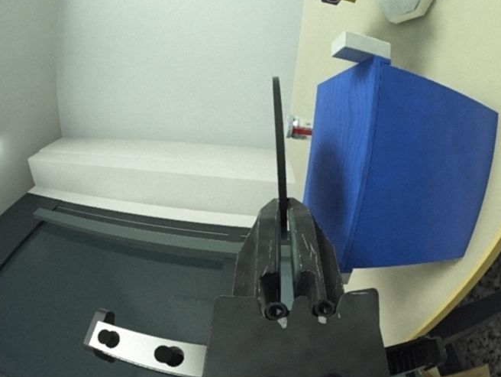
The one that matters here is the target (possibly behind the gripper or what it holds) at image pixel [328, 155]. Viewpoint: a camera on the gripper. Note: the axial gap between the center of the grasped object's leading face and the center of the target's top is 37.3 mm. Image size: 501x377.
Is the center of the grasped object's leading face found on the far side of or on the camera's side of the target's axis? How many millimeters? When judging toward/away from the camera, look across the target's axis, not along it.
Unclear from this view: probably between 28.0 mm to the camera's side and 17.0 mm to the camera's side. A closer look or another angle would help.

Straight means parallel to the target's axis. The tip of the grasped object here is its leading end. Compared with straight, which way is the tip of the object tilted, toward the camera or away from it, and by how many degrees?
Toward the camera, 6°

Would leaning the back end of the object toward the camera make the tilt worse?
No

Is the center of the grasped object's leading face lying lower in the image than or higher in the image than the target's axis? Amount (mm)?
Lower, 5.7 mm

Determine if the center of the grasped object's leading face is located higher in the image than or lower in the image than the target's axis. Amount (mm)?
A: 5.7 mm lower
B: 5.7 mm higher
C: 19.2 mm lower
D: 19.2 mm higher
A

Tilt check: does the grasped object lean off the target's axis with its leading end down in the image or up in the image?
Up
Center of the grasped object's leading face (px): [283, 158]
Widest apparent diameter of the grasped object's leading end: 164 px
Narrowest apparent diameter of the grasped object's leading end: 5 px
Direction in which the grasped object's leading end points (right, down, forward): [1.00, -0.05, -0.07]
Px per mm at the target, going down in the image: 1.3
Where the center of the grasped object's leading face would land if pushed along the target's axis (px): [337, 164]
